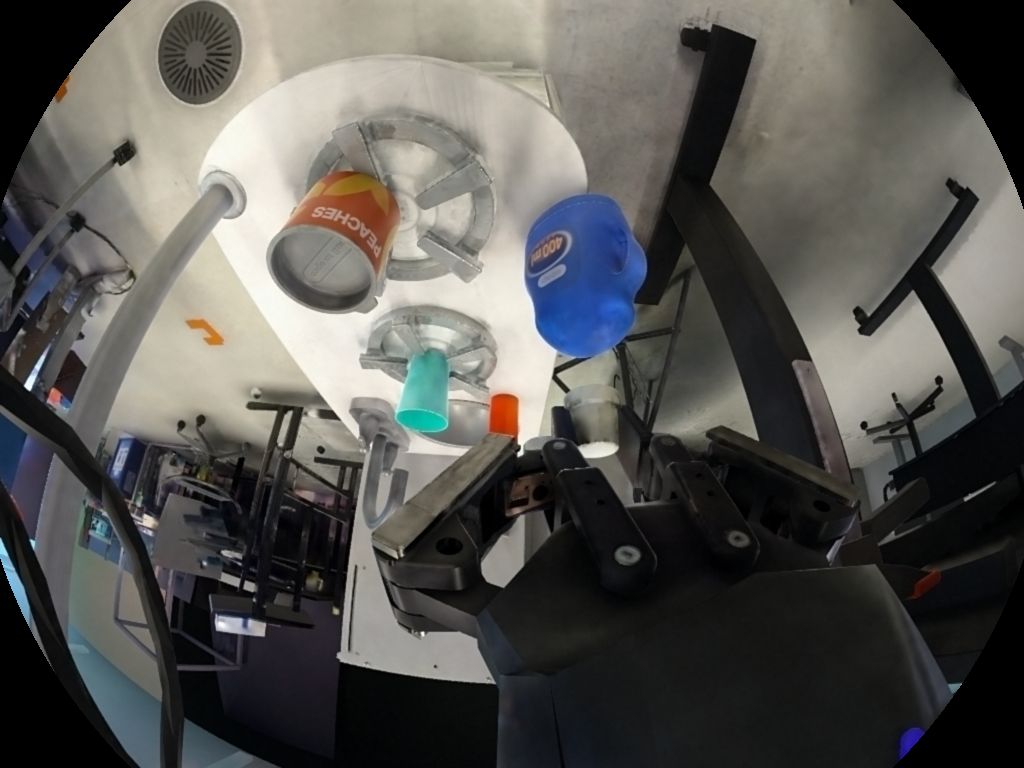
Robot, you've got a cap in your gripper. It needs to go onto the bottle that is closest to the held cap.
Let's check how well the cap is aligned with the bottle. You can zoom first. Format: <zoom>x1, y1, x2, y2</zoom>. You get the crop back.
<zoom>470, 300, 650, 480</zoom>
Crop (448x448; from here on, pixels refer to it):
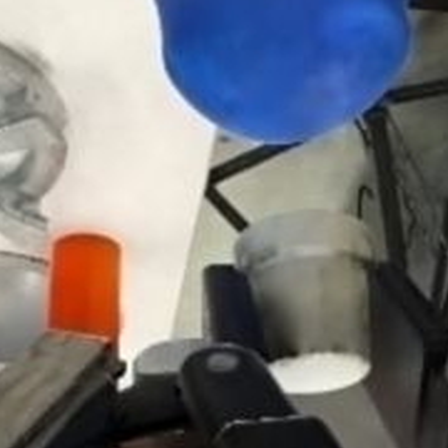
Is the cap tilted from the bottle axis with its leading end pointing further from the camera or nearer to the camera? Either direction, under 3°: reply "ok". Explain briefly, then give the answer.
Leading end at [302, 244]
20 mm back along its center line: [312, 348]
If it were straight, that would be at [310, 348]
The difference has a component of 0.5 px further from the camera
At about 2.21 px/mm, that's 0.5 / 2.21 = 0.2 mm
Its rear end leans asin(0.2 / 20) = 1° that way, so its leading end points nearer to the camera
Final answer: ok
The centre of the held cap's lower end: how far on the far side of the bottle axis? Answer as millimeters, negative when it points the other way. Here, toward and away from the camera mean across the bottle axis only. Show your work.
Leading end at [302, 244], bottle at [305, 120]
Gap along the axis ≈ 30.9 mm
Pushed straight on, it lands at [289, 106]
Its miss has a component of 15.8 px nearer to the camera
Scale that way ≈ 2.99 px/mm
Offset = 15.8 / 2.99 = 5.3 mm
Final answer: -5.3
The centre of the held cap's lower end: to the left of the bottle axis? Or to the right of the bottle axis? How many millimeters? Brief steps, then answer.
Leading end at [302, 244], bottle at [305, 120]
Gap along the axis ≈ 30.9 mm
Pushed straight on, it lands at [289, 106]
Its miss has a component of 14.4 px to the left
Scale that way ≈ 5.0 px/mm
Offset = 14.4 / 5.0 = 2.9 mm
Final answer: left, 2.9 mm
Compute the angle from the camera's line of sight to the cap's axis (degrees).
62°
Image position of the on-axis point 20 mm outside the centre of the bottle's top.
[314, 205]
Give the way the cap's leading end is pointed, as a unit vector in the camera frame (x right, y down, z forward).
[0.01, -0.86, 0.51]
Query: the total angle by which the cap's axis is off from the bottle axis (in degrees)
1°
